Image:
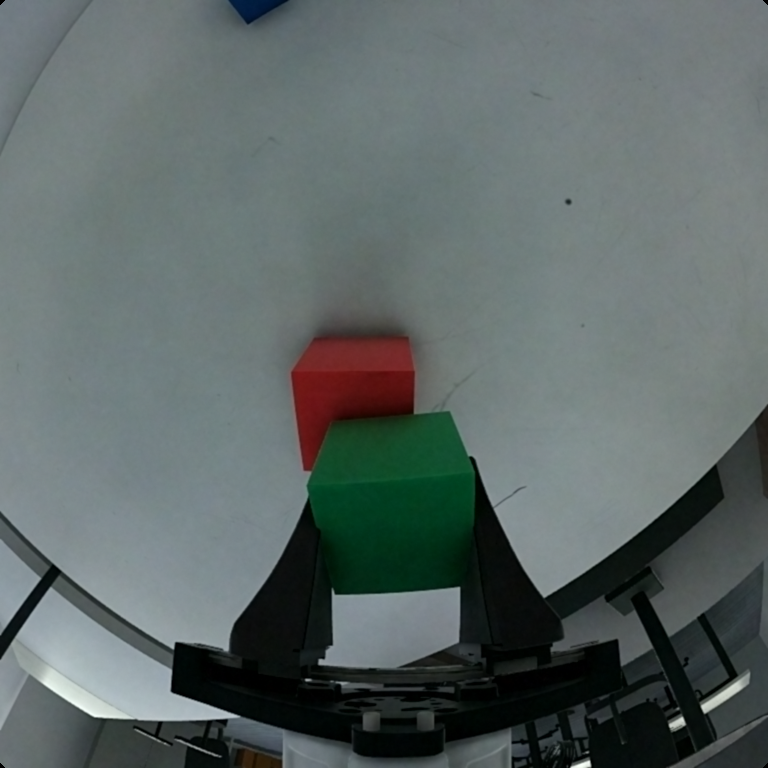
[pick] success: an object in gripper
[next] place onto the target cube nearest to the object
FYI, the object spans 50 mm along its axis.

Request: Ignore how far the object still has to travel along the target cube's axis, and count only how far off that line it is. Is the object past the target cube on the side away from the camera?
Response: Yes
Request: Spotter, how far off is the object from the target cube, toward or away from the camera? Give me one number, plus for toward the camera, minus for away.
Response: -17.6 mm
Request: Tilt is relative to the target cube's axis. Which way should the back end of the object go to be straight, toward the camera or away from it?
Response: Away from the camera, by 6°.
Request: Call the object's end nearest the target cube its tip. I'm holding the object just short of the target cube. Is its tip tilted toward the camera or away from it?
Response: Away from the camera.
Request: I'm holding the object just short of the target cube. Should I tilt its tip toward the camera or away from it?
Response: Toward the camera.
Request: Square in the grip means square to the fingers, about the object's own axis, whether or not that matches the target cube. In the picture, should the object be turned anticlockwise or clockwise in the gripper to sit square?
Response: clockwise
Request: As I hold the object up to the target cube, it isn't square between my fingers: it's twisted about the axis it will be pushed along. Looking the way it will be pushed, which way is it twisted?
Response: Counterclockwise
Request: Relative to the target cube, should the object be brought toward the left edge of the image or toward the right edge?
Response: It should be brought toward the left edge.
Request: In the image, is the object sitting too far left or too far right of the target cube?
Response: Right
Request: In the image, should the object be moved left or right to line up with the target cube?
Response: Left
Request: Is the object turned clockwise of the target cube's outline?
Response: No.
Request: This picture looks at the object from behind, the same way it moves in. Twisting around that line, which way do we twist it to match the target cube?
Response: Clockwise.
